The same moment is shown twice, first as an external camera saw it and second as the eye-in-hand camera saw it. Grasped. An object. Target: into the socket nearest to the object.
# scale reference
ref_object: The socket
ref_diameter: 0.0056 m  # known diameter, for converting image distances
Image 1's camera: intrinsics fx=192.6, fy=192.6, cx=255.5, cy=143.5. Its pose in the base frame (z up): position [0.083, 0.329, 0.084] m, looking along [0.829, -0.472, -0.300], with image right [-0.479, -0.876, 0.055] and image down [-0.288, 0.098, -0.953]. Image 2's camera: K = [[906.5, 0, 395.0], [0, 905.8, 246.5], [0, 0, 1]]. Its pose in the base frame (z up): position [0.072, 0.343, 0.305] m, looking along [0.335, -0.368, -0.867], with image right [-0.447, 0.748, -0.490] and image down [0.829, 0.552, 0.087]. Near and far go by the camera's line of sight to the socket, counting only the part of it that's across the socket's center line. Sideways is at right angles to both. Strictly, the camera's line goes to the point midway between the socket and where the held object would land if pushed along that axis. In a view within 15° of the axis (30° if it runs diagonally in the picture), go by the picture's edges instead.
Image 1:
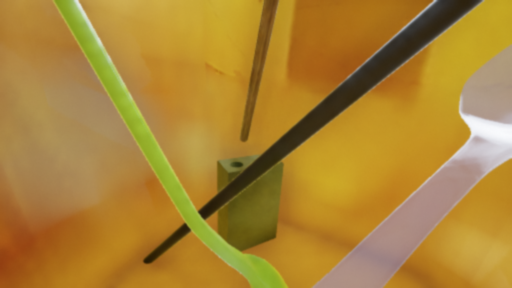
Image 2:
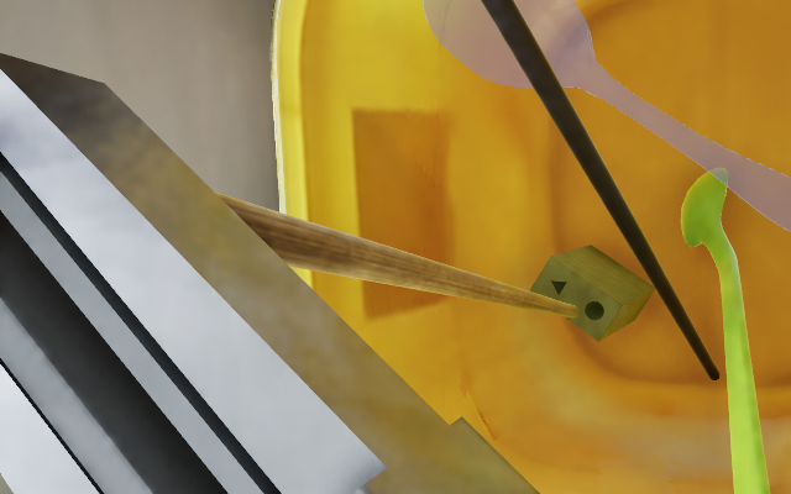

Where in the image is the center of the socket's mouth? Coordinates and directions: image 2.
(594, 310)
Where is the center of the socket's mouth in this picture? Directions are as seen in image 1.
(236, 164)
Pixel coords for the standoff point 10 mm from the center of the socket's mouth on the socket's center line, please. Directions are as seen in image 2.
(583, 316)
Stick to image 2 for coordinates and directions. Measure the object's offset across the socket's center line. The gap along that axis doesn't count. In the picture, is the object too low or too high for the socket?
It's too high in the picture.
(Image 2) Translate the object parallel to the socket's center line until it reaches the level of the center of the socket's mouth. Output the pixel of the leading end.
(584, 307)
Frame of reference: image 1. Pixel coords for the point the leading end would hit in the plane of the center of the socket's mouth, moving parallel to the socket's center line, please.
(242, 162)
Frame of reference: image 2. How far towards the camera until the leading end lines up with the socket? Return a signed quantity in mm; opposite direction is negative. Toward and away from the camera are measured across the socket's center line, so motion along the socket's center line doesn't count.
2
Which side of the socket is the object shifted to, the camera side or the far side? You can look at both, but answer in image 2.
The far side, 2 mm.
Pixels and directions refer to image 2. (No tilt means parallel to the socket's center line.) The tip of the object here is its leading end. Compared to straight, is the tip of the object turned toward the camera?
No
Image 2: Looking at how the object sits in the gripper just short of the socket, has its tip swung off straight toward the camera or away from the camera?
Its tip has swung 9° away from the camera.
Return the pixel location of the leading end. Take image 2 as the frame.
(573, 311)
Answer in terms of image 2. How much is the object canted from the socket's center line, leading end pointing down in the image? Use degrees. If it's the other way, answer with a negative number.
9
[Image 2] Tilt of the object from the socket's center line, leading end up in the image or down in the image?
down
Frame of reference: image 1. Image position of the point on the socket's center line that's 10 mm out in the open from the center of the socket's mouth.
(237, 141)
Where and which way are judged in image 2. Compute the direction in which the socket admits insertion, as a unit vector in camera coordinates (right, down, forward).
[0.49, -0.09, 0.87]
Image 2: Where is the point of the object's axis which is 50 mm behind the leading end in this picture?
(520, 298)
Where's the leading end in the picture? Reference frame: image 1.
(243, 141)
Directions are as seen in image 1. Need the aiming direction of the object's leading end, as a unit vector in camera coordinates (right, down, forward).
[-0.21, 0.87, 0.45]
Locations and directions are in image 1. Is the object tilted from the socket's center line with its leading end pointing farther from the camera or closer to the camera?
farther
